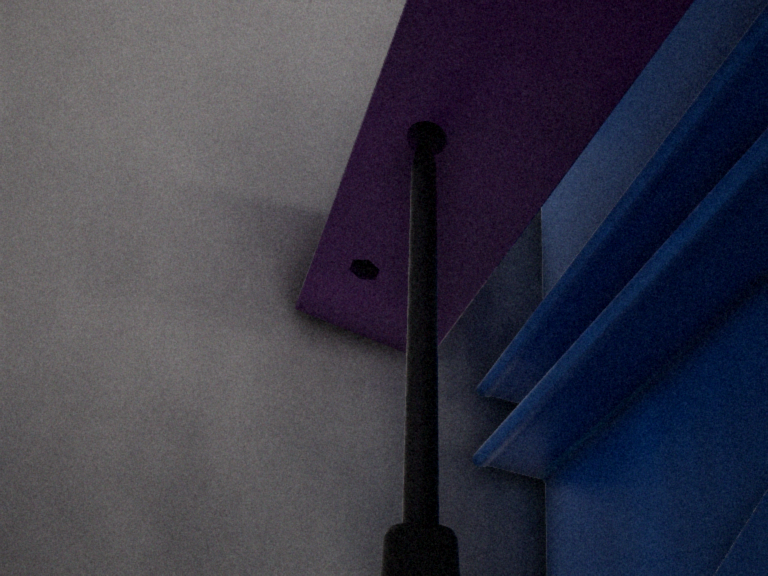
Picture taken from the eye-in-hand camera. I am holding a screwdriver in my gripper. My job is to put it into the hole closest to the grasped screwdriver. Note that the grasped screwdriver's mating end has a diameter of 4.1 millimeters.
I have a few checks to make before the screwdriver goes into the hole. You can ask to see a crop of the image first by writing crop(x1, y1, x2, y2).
crop(320, 80, 500, 260)
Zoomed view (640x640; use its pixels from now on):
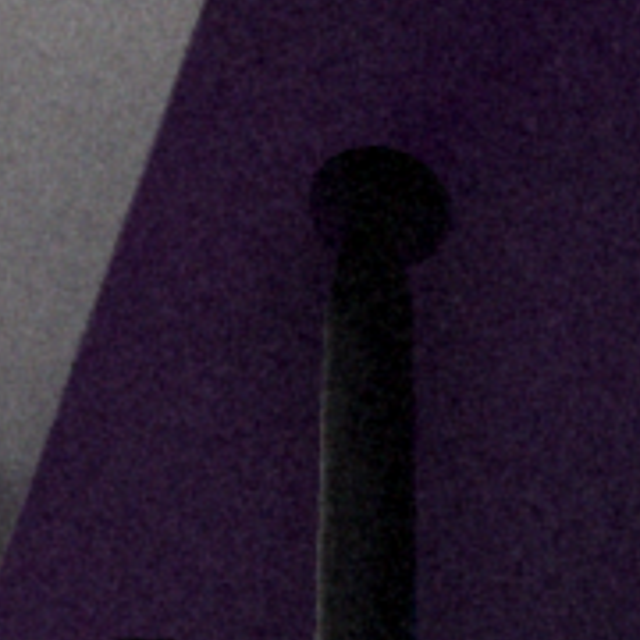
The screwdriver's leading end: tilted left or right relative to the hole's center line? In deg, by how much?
Left, 12 deg
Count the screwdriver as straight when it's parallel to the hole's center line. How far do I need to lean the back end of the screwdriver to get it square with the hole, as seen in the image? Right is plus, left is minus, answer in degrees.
-12°
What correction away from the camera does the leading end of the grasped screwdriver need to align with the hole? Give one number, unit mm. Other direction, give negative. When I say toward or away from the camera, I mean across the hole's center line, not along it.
-0.3
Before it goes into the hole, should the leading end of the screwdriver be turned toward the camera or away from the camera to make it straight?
away
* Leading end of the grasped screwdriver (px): (370,220)
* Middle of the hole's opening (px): (379,209)
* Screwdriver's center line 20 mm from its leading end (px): (367,536)
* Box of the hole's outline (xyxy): [308, 146, 451, 269]
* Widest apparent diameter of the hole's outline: 147 px
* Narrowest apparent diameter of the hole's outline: 120 px
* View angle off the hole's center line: 37 deg
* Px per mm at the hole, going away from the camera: 17.2
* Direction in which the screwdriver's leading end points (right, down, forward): [0.04, -0.80, 0.59]
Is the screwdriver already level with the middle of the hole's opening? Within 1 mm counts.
Yes
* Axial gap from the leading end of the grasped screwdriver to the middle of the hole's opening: 0.7 mm
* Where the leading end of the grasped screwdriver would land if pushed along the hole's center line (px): (373,211)
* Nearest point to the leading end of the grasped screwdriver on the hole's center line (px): (376,218)
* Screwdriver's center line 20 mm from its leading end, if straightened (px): (276,500)
